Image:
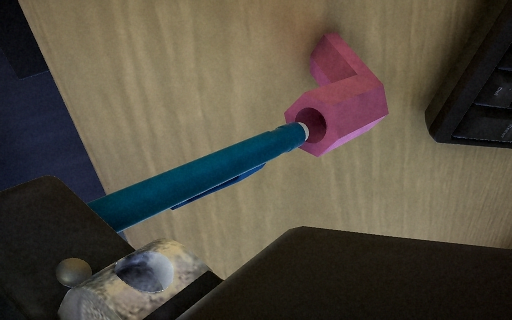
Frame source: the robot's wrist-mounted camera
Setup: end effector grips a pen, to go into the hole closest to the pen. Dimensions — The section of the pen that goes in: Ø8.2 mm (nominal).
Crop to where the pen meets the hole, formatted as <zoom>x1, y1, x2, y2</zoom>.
<zoom>240, 70, 340, 170</zoom>
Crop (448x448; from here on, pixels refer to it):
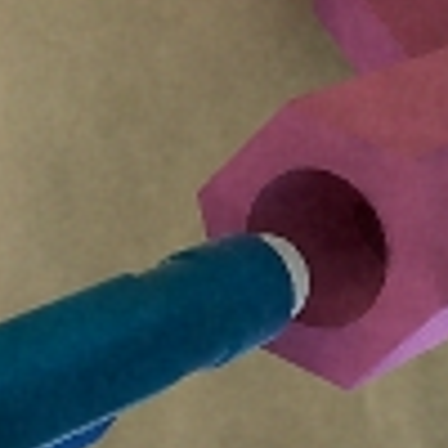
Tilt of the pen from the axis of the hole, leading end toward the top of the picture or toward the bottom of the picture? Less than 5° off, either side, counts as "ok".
ok
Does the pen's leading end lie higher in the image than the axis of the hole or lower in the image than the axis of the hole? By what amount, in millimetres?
1 mm lower
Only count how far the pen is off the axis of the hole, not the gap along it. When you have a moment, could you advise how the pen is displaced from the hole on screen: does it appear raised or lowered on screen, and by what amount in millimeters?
Lowered, 1 mm
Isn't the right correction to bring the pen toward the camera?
Yes
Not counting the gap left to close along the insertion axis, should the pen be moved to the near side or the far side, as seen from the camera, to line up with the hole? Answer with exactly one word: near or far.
near
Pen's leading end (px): [274, 275]
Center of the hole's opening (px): [315, 248]
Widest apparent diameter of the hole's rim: 165 px
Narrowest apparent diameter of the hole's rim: 137 px
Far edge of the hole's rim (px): [253, 276]
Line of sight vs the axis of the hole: 34°
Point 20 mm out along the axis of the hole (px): [154, 318]
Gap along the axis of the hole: 2 mm
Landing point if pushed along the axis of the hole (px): [290, 269]
